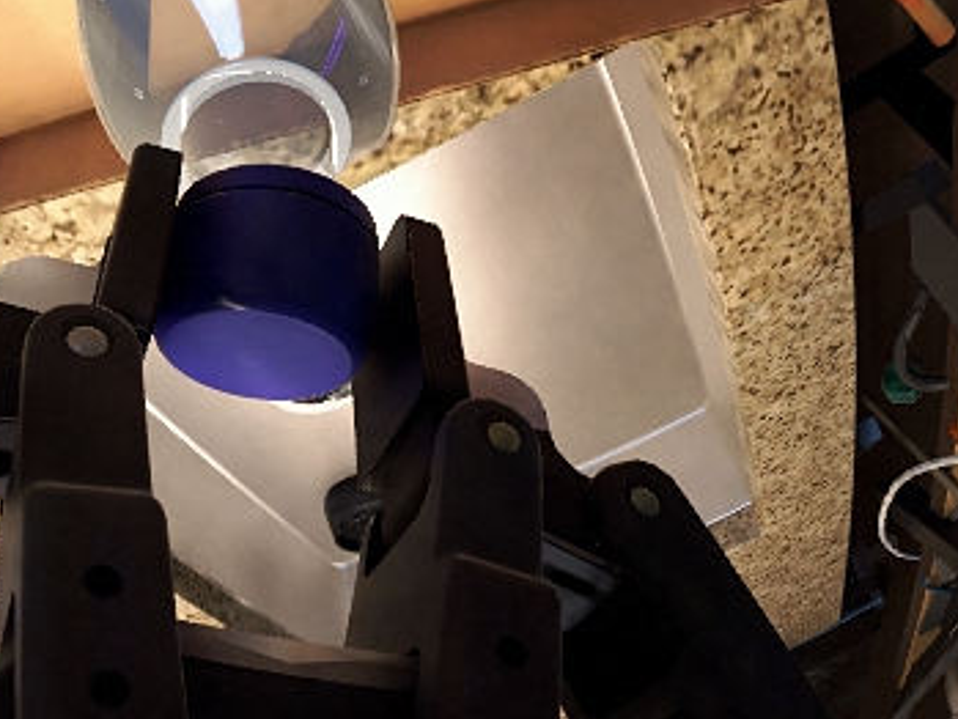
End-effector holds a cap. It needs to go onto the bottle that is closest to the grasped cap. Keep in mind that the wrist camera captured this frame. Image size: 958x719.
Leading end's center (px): (276,226)
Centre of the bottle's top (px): (267,210)
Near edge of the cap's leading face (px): (259,159)
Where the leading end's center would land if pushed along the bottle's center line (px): (270,194)
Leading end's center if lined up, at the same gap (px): (272,243)
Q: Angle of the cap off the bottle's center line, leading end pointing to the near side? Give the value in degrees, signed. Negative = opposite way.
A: 13
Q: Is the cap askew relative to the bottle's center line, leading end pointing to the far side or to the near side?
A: Near side
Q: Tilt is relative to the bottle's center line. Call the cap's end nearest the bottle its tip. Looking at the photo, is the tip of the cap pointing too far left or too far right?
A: It's pointing too far right.
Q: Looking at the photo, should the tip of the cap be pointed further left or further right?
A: It should be pointed further left.
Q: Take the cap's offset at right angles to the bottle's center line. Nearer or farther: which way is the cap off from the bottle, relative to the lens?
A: Nearer
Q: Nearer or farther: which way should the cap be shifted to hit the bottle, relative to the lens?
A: Farther
